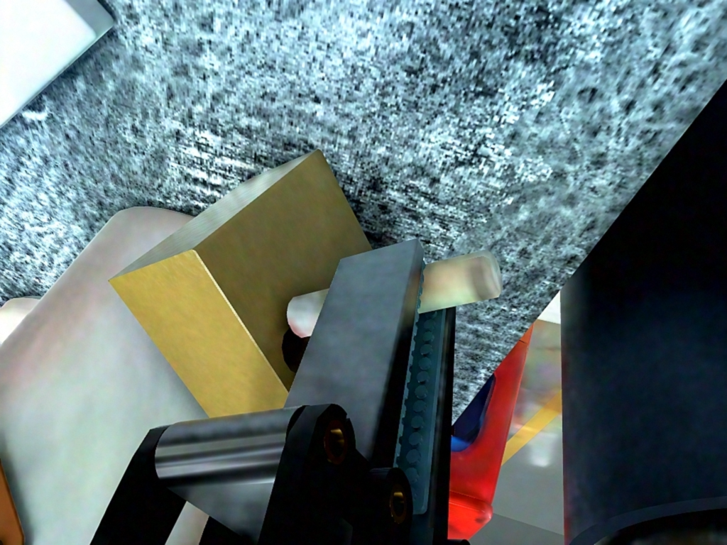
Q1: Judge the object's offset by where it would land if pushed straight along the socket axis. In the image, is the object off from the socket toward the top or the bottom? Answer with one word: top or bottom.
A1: top
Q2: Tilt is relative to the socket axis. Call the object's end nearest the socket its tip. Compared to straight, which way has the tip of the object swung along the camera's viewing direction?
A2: Toward the camera
